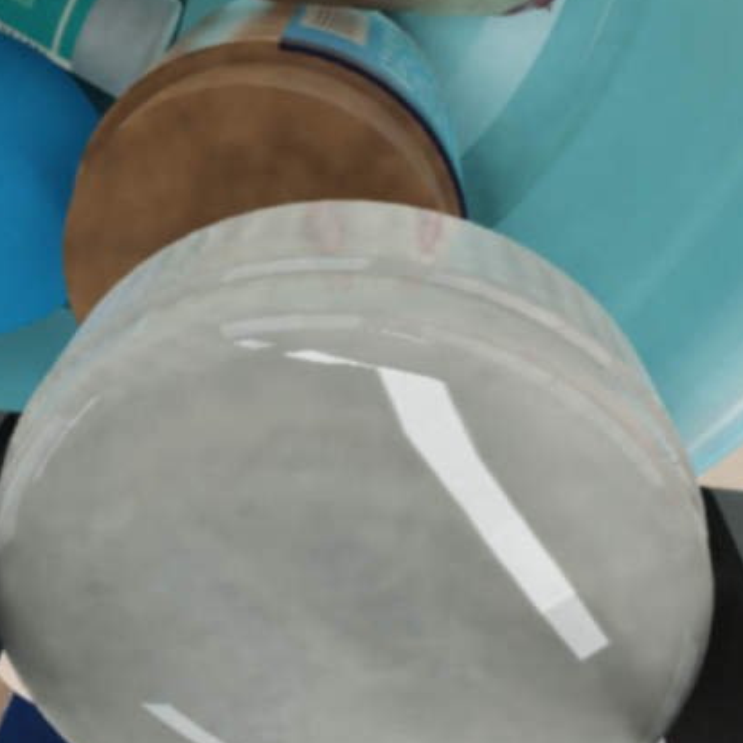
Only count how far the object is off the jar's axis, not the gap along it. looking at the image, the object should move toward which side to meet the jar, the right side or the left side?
the left side
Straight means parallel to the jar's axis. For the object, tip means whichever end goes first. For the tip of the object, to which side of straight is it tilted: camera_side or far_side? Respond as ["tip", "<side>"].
["tip", "far_side"]
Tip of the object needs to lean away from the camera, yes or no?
No
